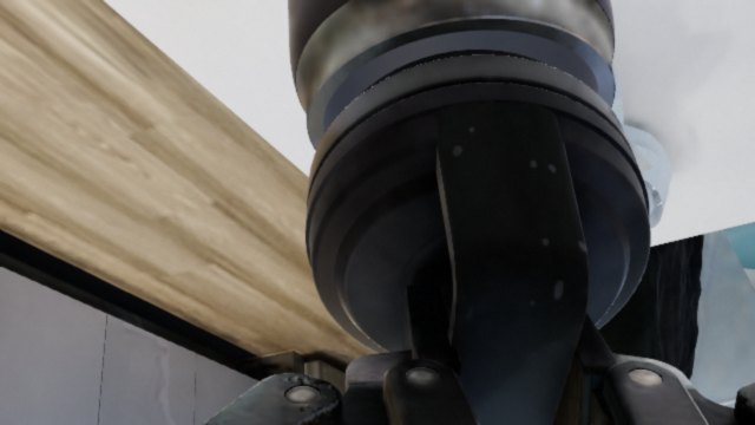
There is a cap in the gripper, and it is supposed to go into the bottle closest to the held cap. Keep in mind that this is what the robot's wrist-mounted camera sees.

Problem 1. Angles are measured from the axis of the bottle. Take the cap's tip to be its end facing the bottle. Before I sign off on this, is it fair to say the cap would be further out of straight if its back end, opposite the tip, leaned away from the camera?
No
